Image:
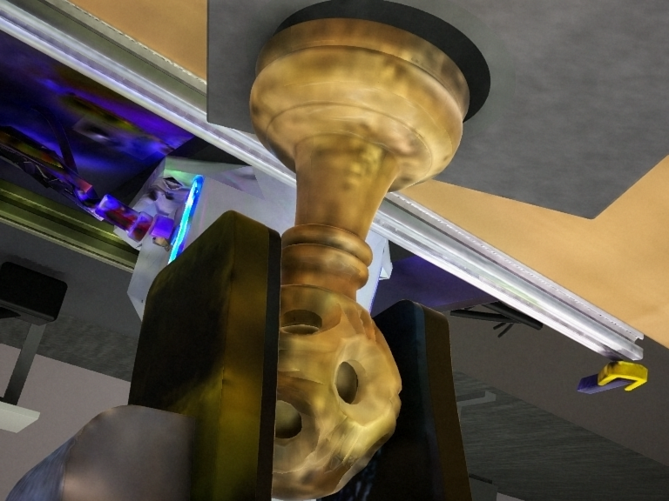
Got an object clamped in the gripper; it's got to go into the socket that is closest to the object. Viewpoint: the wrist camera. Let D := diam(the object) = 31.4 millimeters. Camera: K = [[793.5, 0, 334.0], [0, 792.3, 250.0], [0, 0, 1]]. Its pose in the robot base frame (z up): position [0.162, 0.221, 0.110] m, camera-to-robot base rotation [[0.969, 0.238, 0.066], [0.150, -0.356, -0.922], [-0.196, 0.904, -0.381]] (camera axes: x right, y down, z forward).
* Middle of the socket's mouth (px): (377, 75)
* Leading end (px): (362, 88)
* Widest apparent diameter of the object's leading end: 216 px
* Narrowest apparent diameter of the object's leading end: 126 px
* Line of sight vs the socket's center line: 55°
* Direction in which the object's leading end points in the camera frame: [0.19, -0.90, 0.39]
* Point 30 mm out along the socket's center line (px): (337, 265)
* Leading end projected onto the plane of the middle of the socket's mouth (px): (363, 82)
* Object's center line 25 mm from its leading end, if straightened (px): (328, 241)

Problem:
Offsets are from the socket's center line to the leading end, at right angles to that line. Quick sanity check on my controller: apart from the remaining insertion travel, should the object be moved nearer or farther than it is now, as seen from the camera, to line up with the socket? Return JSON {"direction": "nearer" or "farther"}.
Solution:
{"direction": "nearer"}

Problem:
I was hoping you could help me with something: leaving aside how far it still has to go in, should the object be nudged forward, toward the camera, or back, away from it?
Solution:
forward

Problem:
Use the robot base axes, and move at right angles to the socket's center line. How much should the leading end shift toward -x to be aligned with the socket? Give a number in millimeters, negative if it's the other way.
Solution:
-1.7

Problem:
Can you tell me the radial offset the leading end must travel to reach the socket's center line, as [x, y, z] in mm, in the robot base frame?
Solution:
[1.7, 2.6, 0.0]

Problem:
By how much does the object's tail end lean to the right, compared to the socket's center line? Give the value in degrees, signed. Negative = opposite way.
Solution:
0

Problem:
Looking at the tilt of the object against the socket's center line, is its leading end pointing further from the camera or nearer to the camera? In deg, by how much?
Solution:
1° further

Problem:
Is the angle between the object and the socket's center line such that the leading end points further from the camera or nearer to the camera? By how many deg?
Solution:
1° further

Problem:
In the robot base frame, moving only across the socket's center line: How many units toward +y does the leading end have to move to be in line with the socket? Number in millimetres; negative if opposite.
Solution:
2.6

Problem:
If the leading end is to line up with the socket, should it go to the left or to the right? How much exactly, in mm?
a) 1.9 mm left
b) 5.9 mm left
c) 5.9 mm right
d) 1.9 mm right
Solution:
d

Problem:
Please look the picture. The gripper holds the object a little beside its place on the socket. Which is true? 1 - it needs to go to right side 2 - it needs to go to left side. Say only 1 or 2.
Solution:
1

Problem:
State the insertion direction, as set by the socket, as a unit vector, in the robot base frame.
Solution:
[0.00, 0.00, -1.00]
